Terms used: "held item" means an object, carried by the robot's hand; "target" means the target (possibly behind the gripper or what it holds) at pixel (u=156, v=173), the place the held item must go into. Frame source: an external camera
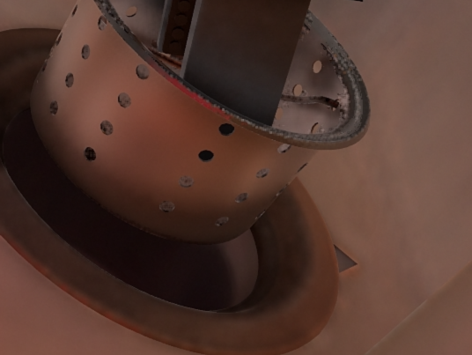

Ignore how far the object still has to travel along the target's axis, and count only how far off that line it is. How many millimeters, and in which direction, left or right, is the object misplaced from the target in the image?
5 mm, left
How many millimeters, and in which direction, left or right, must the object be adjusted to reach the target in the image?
5 mm, right
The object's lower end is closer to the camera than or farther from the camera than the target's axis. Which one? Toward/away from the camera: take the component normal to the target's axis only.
closer
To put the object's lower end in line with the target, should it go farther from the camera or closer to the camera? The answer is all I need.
farther
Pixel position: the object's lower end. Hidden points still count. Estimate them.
(143, 153)
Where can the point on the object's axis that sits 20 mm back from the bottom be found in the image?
(184, 95)
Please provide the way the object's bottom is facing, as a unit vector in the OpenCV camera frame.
[-0.54, 0.71, 0.45]
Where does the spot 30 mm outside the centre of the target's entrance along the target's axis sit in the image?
(218, 86)
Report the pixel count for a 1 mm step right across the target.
4.0
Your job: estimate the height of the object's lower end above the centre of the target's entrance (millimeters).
4 mm
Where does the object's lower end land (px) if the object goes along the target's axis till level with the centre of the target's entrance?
(136, 164)
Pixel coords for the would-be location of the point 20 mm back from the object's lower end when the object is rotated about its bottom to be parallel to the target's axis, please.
(184, 95)
